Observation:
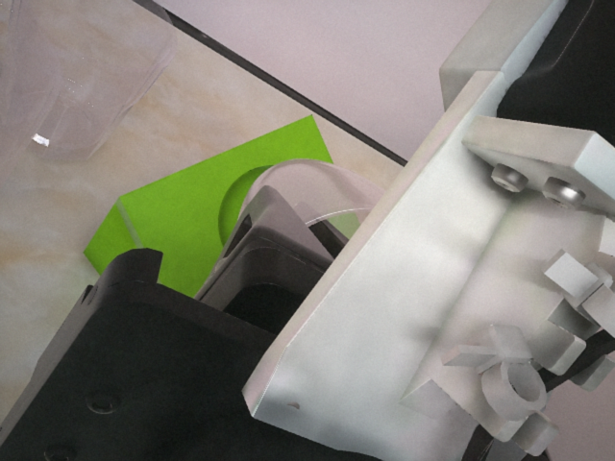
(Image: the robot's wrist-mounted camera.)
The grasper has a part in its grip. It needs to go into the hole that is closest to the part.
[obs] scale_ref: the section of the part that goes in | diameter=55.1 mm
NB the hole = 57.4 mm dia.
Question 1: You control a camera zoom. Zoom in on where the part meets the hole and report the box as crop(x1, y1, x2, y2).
crop(140, 70, 410, 340)
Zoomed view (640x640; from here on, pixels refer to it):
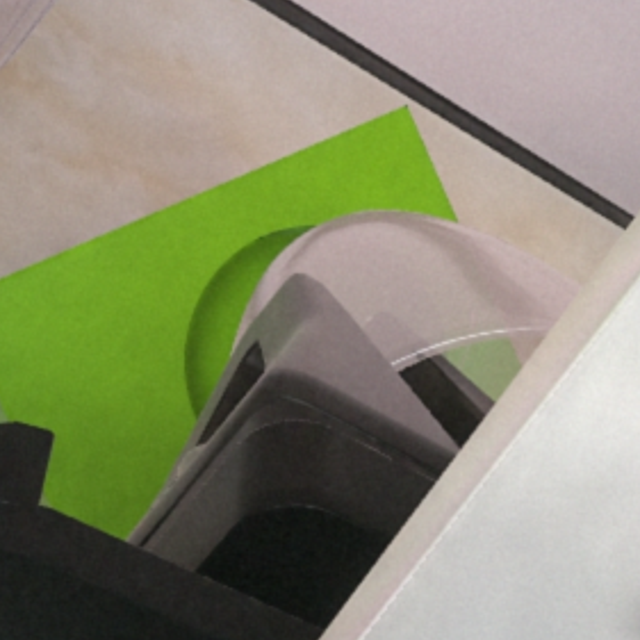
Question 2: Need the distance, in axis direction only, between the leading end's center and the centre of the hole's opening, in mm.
31.0 mm
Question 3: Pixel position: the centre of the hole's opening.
(320, 363)
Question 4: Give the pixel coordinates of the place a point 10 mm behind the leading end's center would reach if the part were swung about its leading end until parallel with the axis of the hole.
(390, 326)
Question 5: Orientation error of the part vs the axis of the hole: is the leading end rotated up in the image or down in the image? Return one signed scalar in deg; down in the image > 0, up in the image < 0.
-26
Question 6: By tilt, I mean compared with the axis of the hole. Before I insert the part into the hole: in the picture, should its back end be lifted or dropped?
Lifted
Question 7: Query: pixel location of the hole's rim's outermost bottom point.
(345, 498)
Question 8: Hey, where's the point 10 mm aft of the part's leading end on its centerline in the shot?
(383, 352)
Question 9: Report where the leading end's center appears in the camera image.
(371, 330)
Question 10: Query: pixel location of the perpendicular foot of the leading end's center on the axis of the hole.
(372, 355)
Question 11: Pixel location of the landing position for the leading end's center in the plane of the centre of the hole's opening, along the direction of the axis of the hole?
(319, 340)
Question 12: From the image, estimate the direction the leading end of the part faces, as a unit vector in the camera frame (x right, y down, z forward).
[-0.23, -0.43, 0.87]
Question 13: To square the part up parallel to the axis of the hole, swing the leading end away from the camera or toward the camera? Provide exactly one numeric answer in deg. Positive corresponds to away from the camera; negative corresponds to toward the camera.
-11
